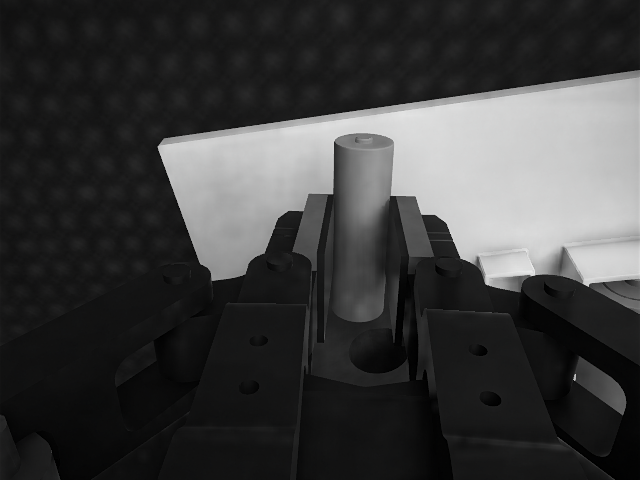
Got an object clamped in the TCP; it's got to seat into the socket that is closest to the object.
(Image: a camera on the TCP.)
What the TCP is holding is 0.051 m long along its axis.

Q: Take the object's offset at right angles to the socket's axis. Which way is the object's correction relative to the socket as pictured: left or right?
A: Right
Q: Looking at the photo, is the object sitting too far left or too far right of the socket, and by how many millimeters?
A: Too far left, 4.2 mm
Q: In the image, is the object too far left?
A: Yes
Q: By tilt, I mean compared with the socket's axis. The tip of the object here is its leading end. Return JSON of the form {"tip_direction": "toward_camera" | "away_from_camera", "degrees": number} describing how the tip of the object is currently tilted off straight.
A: {"tip_direction": "toward_camera", "degrees": 7}
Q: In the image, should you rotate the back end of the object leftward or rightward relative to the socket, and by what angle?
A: Leftward, 10°
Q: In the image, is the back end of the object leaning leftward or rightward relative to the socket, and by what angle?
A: Rightward, 10°
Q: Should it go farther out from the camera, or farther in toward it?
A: Farther in toward the camera, 7.4 mm.
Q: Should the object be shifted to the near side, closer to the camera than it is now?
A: Yes
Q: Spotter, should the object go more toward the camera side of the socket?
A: Yes
